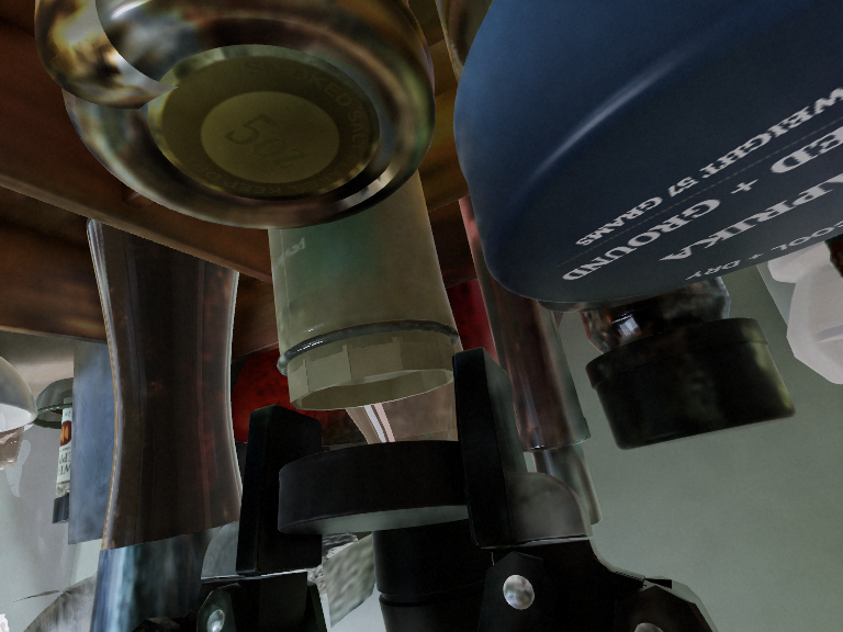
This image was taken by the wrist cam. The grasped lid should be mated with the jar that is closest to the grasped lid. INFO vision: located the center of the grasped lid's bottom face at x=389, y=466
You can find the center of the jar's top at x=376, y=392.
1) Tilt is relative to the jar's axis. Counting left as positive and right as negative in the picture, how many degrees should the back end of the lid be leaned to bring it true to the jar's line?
-6°

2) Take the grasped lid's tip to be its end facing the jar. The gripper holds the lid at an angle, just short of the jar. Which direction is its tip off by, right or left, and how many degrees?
Right, 6 degrees

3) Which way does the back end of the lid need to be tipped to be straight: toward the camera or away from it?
The back end needs to be tipped away from the camera.

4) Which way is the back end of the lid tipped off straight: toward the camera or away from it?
The back end is tipped toward the camera.

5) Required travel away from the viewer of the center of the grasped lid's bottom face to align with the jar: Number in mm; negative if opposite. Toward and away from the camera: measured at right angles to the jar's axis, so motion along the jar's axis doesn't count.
6

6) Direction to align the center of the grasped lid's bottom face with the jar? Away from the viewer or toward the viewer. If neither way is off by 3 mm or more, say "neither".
Away

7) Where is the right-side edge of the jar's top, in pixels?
x=458, y=377

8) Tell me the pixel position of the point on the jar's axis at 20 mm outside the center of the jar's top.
x=389, y=470

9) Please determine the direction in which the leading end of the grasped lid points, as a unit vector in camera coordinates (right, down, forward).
[-0.10, -0.88, 0.47]

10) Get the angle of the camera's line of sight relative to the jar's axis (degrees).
80°

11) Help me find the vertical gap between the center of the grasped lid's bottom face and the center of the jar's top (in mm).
19 mm

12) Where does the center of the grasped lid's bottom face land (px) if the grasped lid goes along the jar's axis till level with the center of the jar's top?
x=376, y=387

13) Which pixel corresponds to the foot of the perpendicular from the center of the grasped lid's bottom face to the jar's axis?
x=388, y=467

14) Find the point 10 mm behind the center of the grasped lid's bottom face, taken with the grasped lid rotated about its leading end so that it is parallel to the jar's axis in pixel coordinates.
x=396, y=511

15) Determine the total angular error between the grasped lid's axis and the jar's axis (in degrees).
11°
